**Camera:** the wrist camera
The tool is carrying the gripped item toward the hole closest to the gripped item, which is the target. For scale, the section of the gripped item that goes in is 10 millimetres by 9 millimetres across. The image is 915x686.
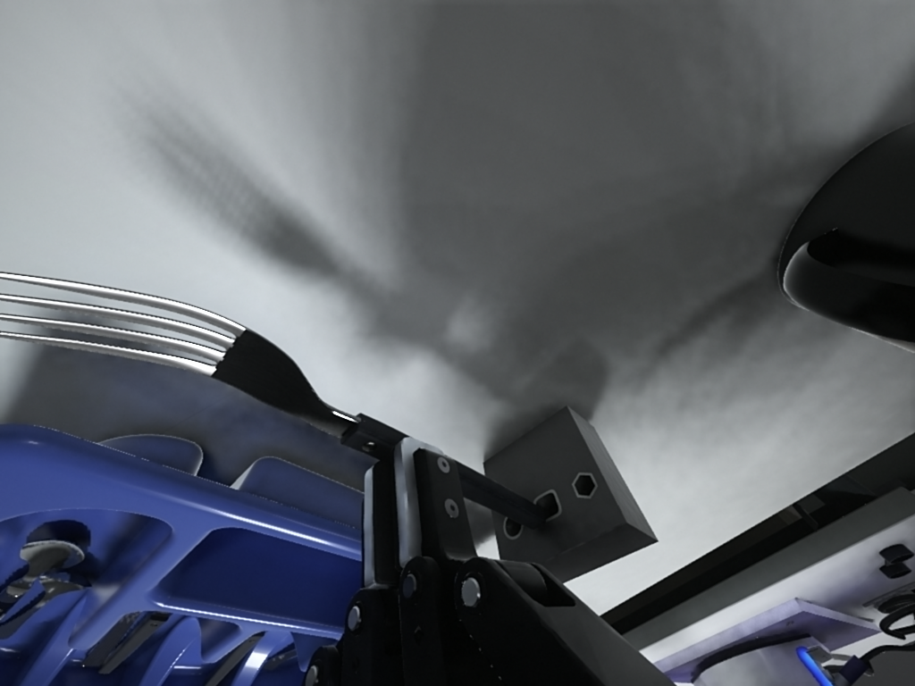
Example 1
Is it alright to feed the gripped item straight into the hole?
Not yet. Move the gripped item 0.74 cm up in the image and 0.22 cm toward the camera. Then guide it straight in.

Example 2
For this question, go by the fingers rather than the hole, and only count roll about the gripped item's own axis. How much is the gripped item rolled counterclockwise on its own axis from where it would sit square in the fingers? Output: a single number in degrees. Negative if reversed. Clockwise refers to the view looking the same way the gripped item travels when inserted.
-3
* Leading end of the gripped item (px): (537, 518)
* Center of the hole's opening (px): (547, 506)
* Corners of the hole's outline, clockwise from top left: (534, 500), (552, 490), (560, 511), (541, 522)
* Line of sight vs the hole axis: 37 degrees
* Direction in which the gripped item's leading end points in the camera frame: [0.71, 0.54, 0.46]
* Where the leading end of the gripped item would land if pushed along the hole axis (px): (538, 519)
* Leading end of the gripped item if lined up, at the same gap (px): (545, 505)
